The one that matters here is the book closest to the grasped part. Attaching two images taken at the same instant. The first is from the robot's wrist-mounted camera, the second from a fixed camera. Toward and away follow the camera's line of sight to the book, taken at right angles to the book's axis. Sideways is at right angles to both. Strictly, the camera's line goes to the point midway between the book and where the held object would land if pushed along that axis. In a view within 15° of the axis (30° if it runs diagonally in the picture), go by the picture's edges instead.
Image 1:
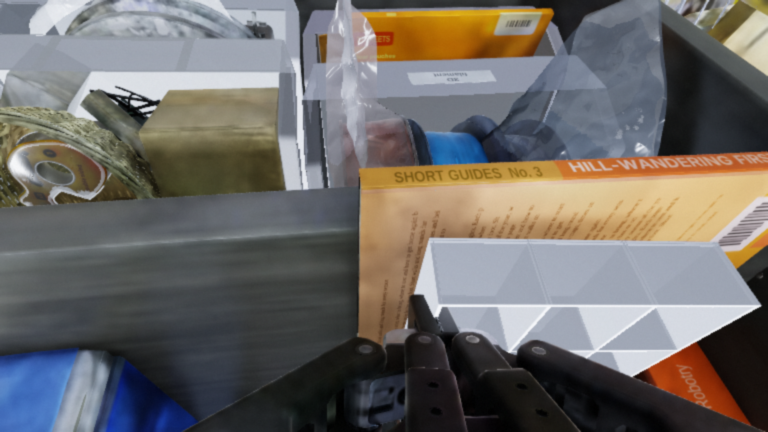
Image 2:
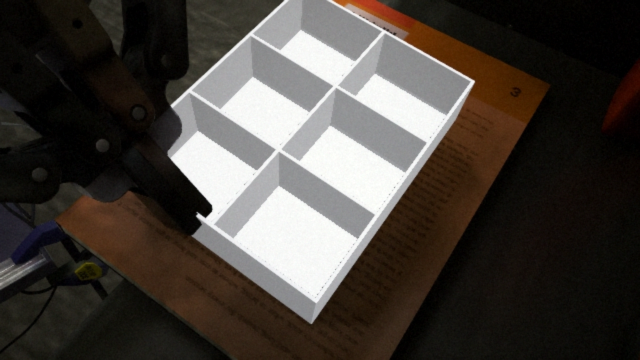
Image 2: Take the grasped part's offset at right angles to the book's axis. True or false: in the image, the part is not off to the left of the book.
False
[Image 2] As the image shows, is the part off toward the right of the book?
No
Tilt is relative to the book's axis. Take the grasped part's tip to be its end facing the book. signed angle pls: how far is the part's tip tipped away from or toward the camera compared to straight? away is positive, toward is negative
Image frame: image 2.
+6.4°
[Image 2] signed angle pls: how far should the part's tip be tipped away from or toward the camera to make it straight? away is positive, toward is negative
-6.4°
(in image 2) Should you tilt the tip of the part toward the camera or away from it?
toward
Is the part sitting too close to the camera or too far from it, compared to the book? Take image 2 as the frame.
Too close
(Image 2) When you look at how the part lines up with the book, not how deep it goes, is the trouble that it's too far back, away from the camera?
No
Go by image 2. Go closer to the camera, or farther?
Farther.
